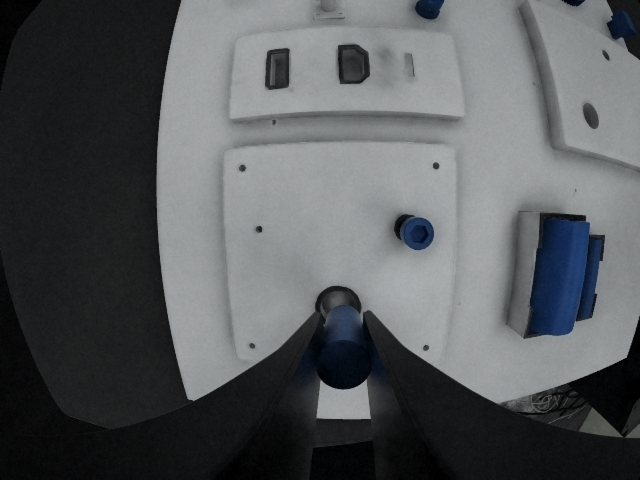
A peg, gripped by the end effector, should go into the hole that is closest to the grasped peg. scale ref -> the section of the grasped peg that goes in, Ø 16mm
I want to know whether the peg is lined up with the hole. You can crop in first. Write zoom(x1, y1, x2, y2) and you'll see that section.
zoom(240, 260, 420, 440)
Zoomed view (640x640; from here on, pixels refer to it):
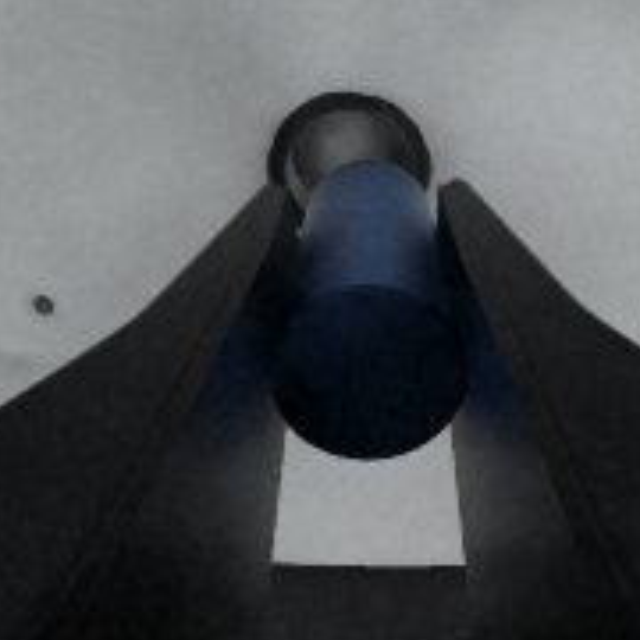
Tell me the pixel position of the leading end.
[368, 218]
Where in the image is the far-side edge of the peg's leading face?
[366, 276]
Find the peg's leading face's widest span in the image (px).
124 px
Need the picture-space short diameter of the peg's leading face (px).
118 px
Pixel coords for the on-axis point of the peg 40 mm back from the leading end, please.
[363, 331]
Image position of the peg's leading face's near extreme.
[370, 158]
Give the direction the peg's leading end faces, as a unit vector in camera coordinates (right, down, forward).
[0.09, 0.04, 0.99]
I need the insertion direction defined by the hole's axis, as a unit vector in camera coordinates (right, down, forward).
[0.09, -0.12, 0.99]
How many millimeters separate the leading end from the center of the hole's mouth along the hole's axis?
6.5 mm
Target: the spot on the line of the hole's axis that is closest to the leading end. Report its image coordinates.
[348, 189]
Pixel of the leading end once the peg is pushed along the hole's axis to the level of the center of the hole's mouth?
[368, 199]
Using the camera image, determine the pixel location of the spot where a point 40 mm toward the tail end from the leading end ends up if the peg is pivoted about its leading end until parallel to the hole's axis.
[365, 391]
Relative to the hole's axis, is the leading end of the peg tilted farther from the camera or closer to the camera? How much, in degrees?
Farther, 9 degrees
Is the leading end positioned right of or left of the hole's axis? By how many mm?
Right, 2.7 mm
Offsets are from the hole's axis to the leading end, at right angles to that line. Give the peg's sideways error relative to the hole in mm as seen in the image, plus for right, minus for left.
+2.7 mm
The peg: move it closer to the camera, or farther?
Closer
